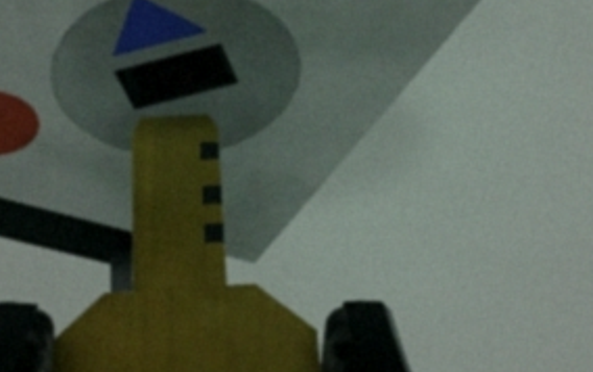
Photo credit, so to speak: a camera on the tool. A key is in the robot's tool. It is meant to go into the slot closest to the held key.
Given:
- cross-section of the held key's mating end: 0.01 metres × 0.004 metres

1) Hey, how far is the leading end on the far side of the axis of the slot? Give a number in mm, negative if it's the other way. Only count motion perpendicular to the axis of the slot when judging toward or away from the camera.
-0.7
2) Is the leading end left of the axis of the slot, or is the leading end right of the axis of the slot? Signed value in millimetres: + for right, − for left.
-0.5
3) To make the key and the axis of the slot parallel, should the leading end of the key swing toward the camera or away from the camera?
away
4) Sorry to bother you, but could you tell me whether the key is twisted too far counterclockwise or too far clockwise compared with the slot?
Clockwise
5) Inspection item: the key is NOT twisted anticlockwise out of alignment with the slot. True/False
True
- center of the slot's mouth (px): [176, 77]
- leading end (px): [174, 119]
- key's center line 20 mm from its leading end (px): [179, 266]
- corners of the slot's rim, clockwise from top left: [120, 73], [217, 48], [232, 80], [137, 105]
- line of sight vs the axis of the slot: 46.7 deg
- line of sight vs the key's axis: 52.8 deg
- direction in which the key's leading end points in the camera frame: [-0.08, -0.78, 0.62]
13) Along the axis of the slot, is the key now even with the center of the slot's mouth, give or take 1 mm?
no
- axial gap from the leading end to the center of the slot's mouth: 7.4 mm
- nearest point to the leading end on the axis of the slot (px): [179, 123]
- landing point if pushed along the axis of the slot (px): [172, 73]
